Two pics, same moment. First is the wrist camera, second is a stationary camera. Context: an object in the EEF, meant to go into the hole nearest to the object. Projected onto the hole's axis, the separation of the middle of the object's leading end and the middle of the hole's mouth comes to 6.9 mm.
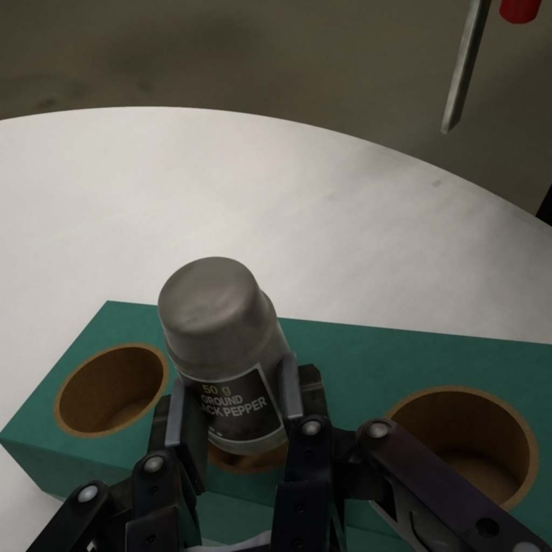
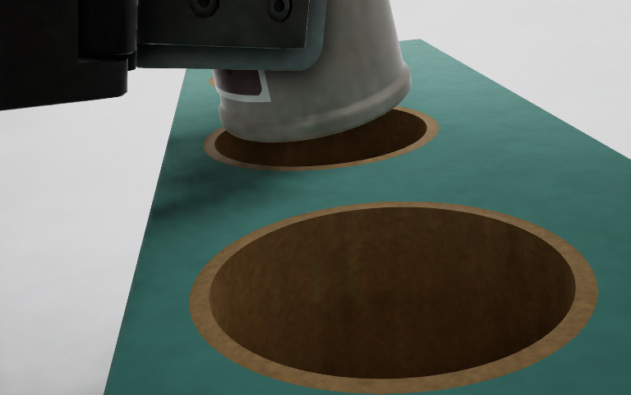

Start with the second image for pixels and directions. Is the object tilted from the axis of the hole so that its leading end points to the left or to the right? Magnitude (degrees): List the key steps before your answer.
Leading end at (316, 102)
10 mm back along its center line: (307, 60)
If it were straight, that would be at (312, 58)
The difference has a component of 5.3 px to the left
At about 4.47 px/mm, that's 5.3 / 4.47 = 1.2 mm
Its tail end leans asin(1.2 / 10) = 7° that way, so its leading end points to the right
=> Right, 7°
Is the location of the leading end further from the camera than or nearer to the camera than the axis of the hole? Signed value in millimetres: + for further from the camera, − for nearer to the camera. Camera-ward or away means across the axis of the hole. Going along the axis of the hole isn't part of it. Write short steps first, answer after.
The second image: leading end at (316, 102), hole at (320, 132)
The first image: leading end at (253, 402), hole at (259, 413)
Let g be the gap along the axis, d the offset away from the second image's camera, and s the offset to the right in the second image
s ≈ -0.3 mm
In the second image it looks 6.8 mm out along the axis: 0.96 g + 0.27 d = 6.8
In the first image it looks -0.6 mm across the axis (right is positive): -0.69 d + 0.72 s = -0.6
Solving: g = 6.9 mm, d = 0.6 mm
=> 0.6
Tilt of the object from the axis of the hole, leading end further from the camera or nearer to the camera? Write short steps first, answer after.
Leading end at (316, 102)
10 mm back along its center line: (307, 60)
If it were straight, that would be at (312, 58)
The difference has a component of 0.9 px nearer to the camera
At about 0.8 px/mm, that's 0.9 / 0.8 = 1.1 mm
Its tail end leans asin(1.1 / 10) = 6° that way, so its leading end points further from the camera
=> Further
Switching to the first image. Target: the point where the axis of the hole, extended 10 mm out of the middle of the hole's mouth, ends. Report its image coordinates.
(252, 397)
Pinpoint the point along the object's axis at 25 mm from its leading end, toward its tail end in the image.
(238, 367)
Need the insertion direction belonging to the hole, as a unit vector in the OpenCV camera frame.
[0.23, 0.76, 0.61]
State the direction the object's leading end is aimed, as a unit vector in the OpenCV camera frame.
[0.18, 0.66, 0.73]
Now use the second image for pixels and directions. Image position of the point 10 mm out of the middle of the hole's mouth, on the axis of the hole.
(316, 89)
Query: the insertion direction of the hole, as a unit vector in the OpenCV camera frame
[0.08, 0.93, 0.35]
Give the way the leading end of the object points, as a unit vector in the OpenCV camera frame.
[0.20, 0.87, 0.45]
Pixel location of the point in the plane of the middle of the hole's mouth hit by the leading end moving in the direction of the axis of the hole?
(318, 131)
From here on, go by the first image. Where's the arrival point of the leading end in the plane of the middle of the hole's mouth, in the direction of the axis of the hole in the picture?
(257, 413)
